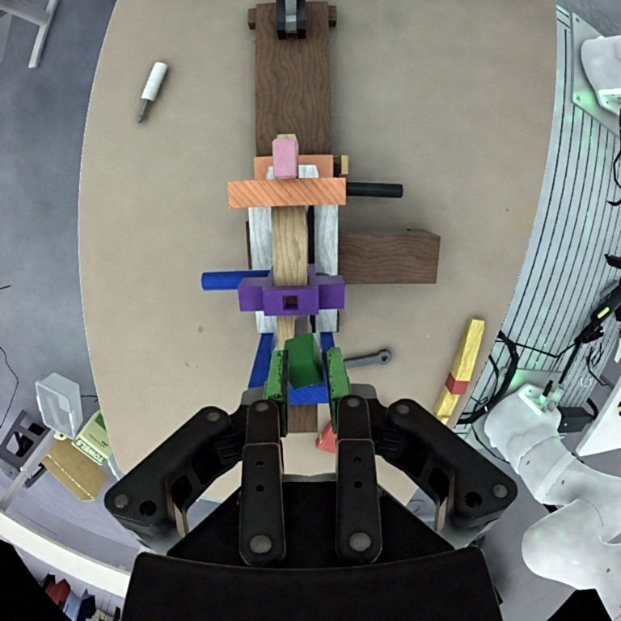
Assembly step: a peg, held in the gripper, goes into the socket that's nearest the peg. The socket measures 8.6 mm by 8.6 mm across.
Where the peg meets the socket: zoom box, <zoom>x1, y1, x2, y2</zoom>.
<zoom>260, 260, 360, 360</zoom>
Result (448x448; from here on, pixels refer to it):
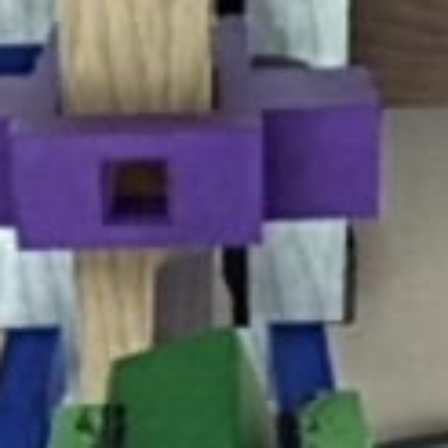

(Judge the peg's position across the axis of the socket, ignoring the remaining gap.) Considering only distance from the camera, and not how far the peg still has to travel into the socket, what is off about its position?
It is too far from the camera

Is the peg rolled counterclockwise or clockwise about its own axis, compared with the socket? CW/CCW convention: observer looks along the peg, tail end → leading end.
Counterclockwise

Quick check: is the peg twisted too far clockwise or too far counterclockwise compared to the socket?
counterclockwise

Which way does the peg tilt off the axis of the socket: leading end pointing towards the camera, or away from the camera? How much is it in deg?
7° towards

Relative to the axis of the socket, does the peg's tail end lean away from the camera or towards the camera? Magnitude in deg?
7° away

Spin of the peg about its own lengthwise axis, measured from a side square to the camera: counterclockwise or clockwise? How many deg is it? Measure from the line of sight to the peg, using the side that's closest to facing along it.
21° counterclockwise

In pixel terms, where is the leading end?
[193, 264]

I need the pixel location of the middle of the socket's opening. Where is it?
[136, 191]

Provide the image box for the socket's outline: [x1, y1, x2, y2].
[102, 159, 170, 222]

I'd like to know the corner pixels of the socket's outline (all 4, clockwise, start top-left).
[102, 161], [168, 159], [170, 220], [105, 222]

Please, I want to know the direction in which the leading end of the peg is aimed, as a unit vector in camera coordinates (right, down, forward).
[-0.02, -0.50, 0.87]

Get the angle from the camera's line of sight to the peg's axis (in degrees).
31

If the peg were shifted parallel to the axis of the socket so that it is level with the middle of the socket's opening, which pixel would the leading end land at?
[193, 219]

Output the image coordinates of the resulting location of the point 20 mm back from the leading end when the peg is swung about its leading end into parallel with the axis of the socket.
[192, 331]
